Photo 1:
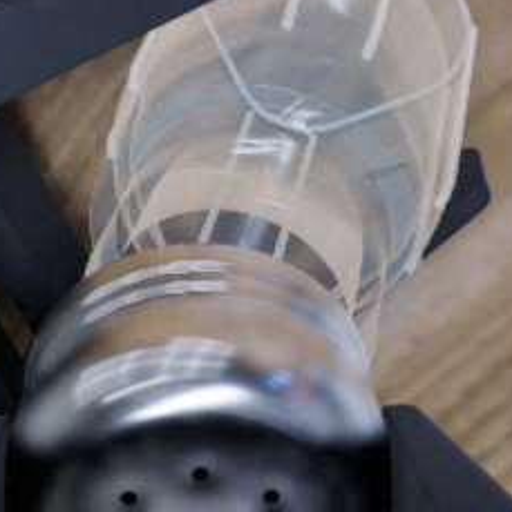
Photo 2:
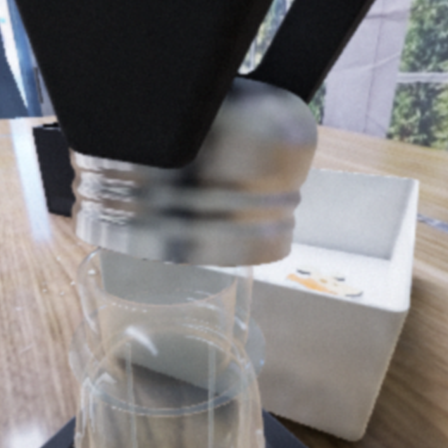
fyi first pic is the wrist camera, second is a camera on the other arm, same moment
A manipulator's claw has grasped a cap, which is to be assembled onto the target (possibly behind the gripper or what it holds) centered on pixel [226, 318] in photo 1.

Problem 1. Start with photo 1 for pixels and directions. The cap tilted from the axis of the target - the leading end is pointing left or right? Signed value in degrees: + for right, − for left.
-12.4

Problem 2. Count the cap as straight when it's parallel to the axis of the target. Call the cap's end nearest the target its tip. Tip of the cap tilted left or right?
Left

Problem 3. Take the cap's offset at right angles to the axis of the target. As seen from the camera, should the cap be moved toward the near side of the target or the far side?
near

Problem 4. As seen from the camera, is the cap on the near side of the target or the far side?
far
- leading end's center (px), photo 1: (197, 390)
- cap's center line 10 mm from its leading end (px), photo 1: (199, 460)
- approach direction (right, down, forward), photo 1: [0.19, -0.38, 0.91]
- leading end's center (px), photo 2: (181, 235)
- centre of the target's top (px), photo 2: (165, 265)
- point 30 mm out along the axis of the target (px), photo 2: (159, 60)
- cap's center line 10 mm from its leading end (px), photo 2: (189, 168)
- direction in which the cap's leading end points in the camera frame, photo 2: [-0.10, 0.92, 0.37]
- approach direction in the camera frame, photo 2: [0.01, 0.84, 0.54]
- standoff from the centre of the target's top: 6.8 mm
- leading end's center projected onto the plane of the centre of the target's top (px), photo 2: (182, 273)
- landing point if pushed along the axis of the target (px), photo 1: (211, 349)

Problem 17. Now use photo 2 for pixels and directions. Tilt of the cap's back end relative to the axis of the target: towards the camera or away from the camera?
away

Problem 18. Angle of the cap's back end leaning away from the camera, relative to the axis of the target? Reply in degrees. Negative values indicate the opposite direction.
10.8
